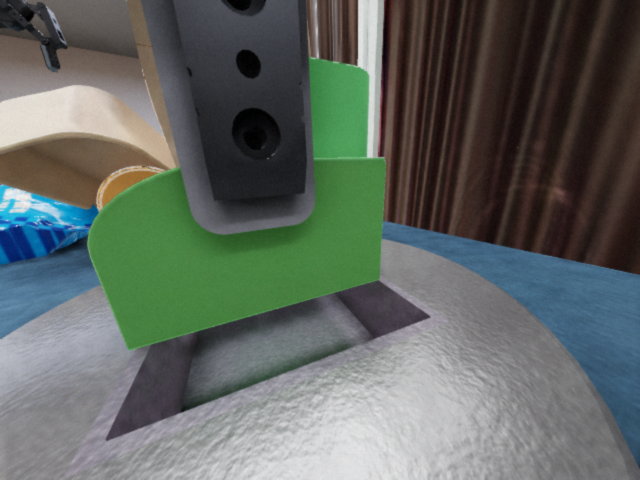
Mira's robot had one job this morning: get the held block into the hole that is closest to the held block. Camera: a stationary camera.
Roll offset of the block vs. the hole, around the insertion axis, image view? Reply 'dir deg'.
ccw 2

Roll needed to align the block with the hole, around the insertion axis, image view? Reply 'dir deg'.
cw 2

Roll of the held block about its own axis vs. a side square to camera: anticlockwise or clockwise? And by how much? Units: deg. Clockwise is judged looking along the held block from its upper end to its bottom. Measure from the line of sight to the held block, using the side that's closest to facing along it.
anticlockwise, 6°

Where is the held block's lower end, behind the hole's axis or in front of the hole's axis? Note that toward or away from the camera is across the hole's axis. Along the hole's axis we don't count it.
behind

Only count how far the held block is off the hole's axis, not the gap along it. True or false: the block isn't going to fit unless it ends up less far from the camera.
True

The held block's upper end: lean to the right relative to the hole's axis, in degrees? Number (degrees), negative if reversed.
0
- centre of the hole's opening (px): (279, 287)
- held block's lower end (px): (262, 263)
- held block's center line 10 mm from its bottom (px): (259, 238)
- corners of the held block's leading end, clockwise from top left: (183, 252), (309, 232), (380, 280), (127, 352)
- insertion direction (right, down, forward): [0.04, 0.95, 0.30]
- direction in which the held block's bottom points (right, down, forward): [0.04, 0.95, 0.31]
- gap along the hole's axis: 3 mm
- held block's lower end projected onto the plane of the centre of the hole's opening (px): (263, 271)
